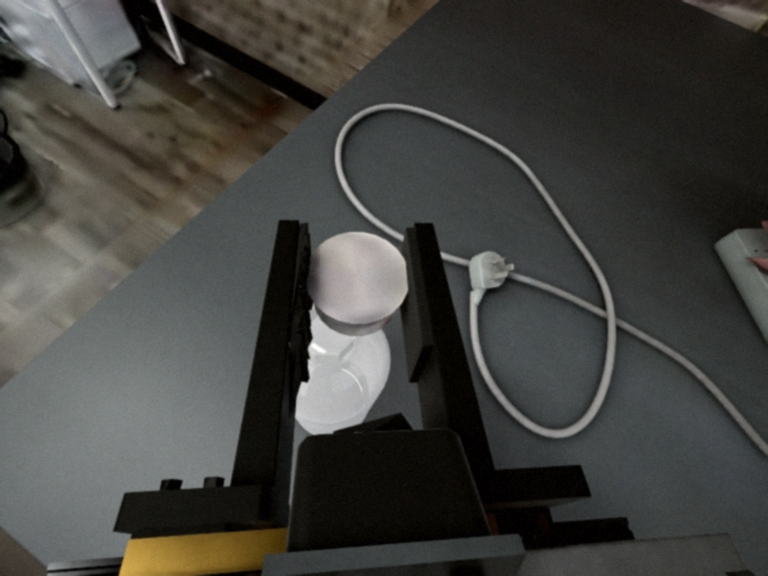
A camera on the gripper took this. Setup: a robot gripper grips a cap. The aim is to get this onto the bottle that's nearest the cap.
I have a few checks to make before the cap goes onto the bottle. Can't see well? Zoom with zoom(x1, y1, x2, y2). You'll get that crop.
zoom(270, 220, 450, 400)
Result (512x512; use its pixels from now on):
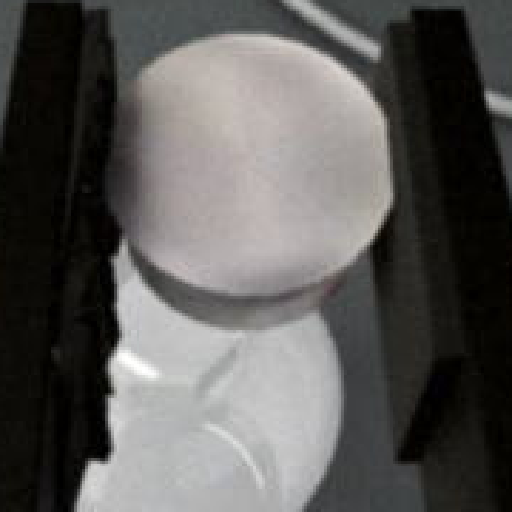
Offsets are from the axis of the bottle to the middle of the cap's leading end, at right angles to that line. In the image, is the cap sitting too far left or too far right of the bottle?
Right
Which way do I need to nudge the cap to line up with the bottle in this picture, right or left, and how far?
Left, 11 mm
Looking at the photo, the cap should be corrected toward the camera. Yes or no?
Yes
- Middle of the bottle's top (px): (162, 306)
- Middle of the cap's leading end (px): (244, 216)
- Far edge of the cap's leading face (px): (245, 111)
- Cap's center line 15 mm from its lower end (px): (249, 163)
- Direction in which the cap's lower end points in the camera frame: [-0.11, 0.44, 0.89]
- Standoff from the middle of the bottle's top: 32 mm
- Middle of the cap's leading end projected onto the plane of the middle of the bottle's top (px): (235, 299)
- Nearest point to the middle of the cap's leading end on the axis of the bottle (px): (156, 223)
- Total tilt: 1°
